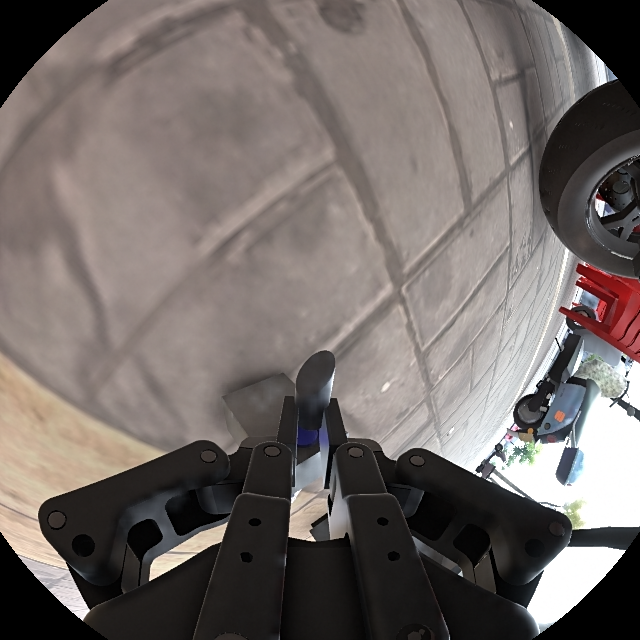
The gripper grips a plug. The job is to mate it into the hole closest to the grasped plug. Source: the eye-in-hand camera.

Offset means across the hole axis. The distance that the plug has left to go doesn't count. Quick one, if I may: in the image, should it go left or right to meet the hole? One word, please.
left
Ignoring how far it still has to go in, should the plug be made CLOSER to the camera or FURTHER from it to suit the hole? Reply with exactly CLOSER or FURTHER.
FURTHER
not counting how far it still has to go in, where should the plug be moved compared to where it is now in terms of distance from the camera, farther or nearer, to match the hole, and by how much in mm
farther, 1.8 mm
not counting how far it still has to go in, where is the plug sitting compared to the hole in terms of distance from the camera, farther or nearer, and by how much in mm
nearer, 1.8 mm
